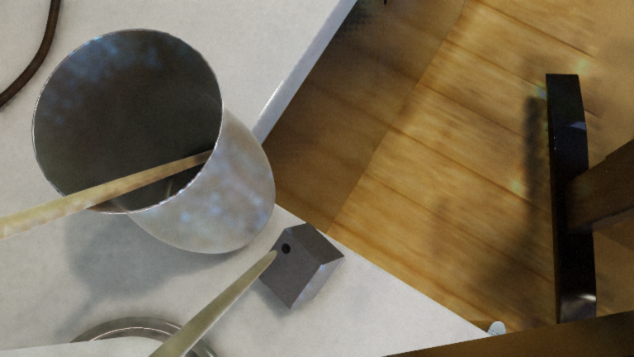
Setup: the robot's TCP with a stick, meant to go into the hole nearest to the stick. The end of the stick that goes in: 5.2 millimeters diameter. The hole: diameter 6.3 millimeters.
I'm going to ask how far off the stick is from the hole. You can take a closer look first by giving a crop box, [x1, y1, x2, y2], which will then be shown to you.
[210, 190, 310, 290]
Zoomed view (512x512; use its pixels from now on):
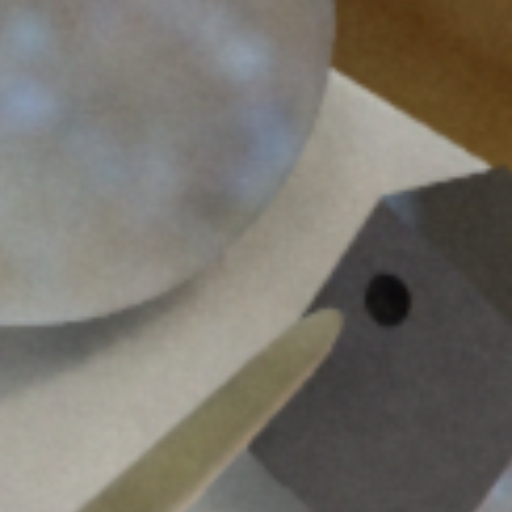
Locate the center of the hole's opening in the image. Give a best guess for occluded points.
(387,300)
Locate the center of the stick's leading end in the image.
(332,318)
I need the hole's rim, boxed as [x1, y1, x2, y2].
[364, 273, 410, 327]
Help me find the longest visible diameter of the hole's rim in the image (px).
55
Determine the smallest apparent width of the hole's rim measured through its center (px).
45
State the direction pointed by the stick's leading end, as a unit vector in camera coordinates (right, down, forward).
[0.09, -0.03, 1.00]
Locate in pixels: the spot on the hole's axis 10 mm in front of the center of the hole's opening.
(340,314)
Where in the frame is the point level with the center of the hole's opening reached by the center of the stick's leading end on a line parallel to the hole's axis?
(390,300)
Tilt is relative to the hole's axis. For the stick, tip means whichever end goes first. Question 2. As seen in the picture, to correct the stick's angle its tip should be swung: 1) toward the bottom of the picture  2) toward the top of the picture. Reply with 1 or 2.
1
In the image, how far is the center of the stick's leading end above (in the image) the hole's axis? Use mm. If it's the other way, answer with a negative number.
0
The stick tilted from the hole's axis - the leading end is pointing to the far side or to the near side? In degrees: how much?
23° to the far side
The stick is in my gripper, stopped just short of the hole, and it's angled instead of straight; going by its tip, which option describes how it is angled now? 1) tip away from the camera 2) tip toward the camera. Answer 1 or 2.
1
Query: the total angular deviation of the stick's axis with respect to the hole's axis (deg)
24
